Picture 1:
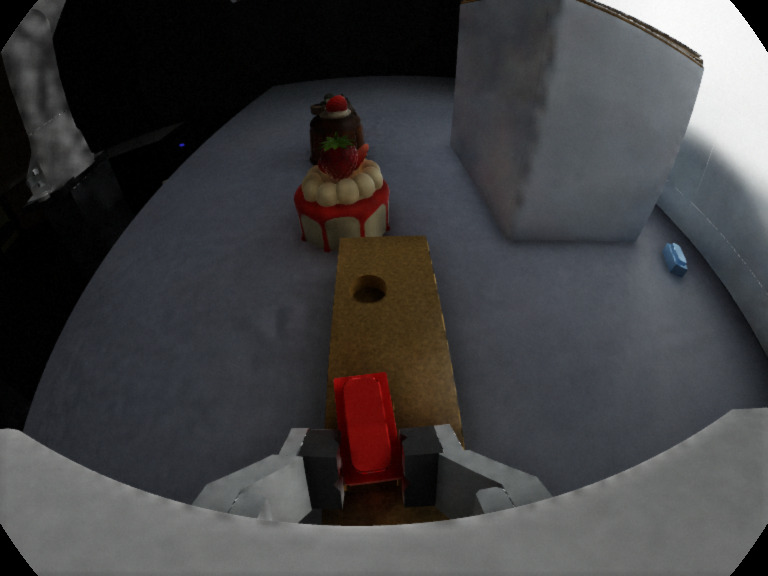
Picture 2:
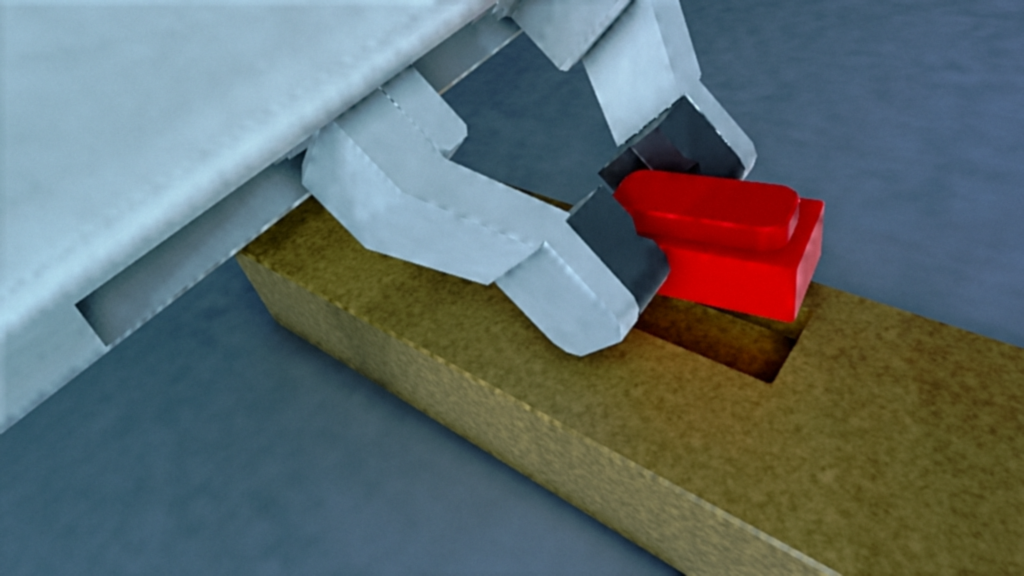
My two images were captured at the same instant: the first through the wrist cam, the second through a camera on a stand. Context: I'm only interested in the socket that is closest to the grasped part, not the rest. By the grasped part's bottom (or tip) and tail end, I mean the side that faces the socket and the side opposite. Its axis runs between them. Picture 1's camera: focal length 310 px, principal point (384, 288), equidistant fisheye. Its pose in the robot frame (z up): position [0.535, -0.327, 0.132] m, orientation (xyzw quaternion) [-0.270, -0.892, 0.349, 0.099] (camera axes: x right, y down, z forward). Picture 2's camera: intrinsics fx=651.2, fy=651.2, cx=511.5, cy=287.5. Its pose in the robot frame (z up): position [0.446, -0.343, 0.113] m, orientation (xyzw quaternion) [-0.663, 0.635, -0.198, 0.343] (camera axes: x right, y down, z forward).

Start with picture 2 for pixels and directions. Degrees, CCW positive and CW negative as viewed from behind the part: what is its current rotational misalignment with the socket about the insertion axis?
7°
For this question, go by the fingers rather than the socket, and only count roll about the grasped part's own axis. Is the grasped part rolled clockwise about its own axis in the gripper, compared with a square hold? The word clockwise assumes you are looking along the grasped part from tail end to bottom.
No
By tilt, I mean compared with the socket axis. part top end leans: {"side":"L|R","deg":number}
{"side":"L","deg":4}
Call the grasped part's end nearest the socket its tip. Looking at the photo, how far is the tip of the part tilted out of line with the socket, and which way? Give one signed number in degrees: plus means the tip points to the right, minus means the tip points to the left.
4°
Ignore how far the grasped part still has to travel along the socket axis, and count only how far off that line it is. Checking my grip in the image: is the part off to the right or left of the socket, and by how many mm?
Right, 0.7 mm
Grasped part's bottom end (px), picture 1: (368, 433)
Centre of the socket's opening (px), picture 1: (369, 443)
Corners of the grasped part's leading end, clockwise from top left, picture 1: (337, 389), (386, 382), (403, 478), (348, 486)
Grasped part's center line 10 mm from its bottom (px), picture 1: (366, 426)
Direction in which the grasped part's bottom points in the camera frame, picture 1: [0.00, 0.62, 0.79]
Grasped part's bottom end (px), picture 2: (704, 267)
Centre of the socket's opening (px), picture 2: (698, 310)
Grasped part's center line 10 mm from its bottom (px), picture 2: (701, 218)
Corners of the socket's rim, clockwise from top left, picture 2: (640, 251), (814, 311), (771, 384), (590, 309)
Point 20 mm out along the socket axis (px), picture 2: (701, 221)
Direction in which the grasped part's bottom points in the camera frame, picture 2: [0.24, 0.72, 0.65]
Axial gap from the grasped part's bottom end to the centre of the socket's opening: 10.9 mm
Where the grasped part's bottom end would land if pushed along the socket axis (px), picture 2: (702, 312)
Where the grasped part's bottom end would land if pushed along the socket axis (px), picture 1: (370, 441)
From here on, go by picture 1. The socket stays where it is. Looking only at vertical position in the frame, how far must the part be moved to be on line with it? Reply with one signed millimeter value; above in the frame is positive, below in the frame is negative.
-0.9 mm
